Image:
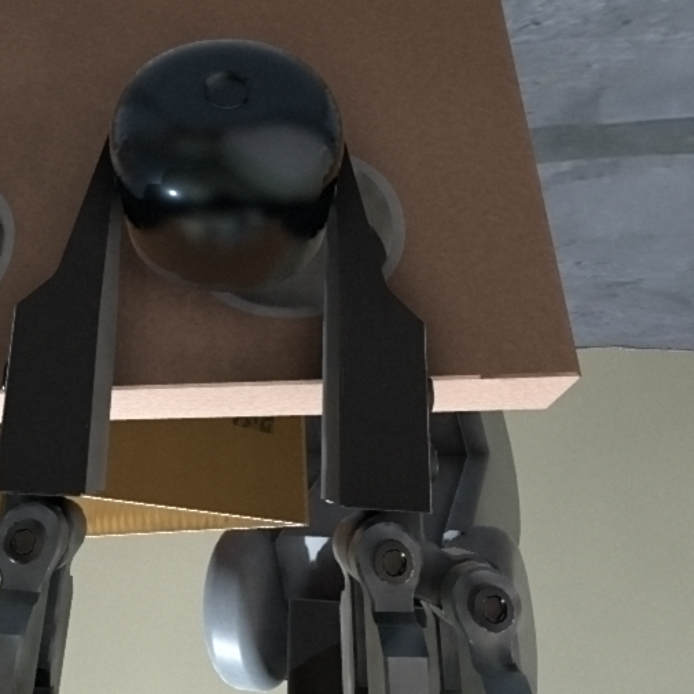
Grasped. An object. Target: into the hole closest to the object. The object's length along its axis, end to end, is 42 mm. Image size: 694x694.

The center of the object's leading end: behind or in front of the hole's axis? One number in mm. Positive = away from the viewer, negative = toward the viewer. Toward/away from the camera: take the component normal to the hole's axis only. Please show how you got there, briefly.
Leading end at (226,213), hole at (292,227)
Gap along the axis ≈ 7.7 mm
Pushed straight in, it lands at (232,229)
Its miss has a component of 13.3 px away from the viewer
Scale that way ≈ 4.71 px/mm
Offset = 13.3 / 4.71 = 2.8 mm
Answer: 2.8

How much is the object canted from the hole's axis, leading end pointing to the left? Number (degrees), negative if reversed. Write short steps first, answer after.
Leading end at (226,213)
30 mm back along its center line: (226,132)
If it were straight, that would be at (199,134)
The difference has a component of 27.1 px to the right
At about 6.45 px/mm, that's 27.1 / 6.45 = 4.2 mm
Its back end leans asin(4.2 / 30) = 8° that way, so its leading end points to the left
Answer: 8

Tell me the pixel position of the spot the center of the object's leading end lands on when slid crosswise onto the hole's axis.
(290,211)

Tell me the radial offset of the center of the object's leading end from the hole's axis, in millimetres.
11.9 mm
